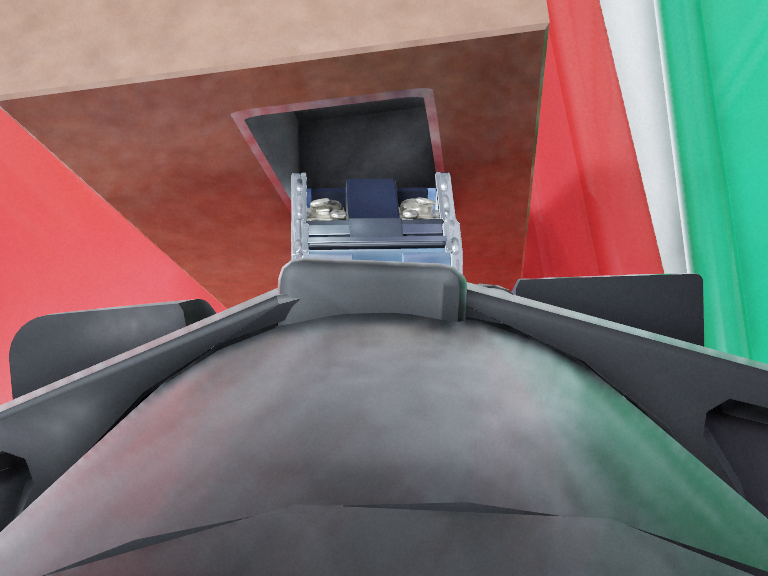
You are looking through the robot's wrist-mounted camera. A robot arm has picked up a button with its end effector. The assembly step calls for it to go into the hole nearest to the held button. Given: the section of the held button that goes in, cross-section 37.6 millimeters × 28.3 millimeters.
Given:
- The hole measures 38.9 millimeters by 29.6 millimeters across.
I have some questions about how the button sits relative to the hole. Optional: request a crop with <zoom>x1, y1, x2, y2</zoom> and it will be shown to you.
<zoom>220, 0, 540, 320</zoom>
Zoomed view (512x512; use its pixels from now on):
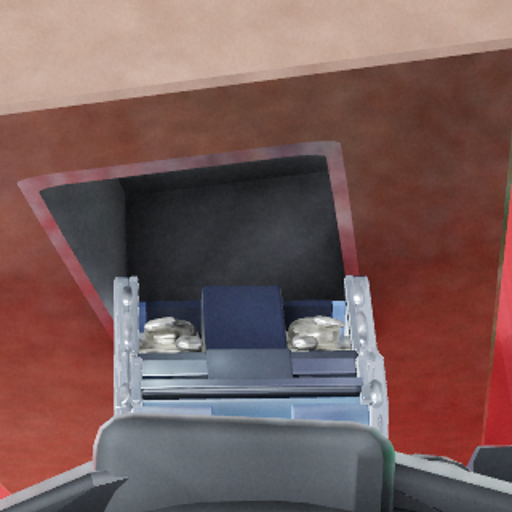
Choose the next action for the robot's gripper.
Swing the button's rear end 4 degrees away from the viewer, pivoting on its leading end. Twist it 13 degrees anticlockwise, as seen from its rear end. Move the button 2.1 mm to the left and 10.2 mm toward the viewer. Then push it straight in.
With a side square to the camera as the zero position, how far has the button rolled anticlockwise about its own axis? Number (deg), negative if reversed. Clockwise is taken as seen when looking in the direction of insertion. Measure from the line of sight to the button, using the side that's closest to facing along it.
-5
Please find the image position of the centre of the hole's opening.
(212, 262)
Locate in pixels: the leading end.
(234, 339)
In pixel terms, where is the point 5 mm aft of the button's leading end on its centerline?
(236, 376)
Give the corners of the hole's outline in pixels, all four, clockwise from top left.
(35, 188), (326, 152), (352, 321), (127, 345)
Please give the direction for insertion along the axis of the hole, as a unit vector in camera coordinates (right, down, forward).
[-0.05, -0.94, 0.33]
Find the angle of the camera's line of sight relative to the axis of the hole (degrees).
61 degrees
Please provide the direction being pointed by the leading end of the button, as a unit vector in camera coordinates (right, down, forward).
[-0.06, -0.92, 0.39]
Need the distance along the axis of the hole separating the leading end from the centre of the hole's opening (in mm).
5.1 mm
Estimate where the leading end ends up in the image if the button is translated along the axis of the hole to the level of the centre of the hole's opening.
(232, 302)
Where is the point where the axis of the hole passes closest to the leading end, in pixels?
(214, 302)
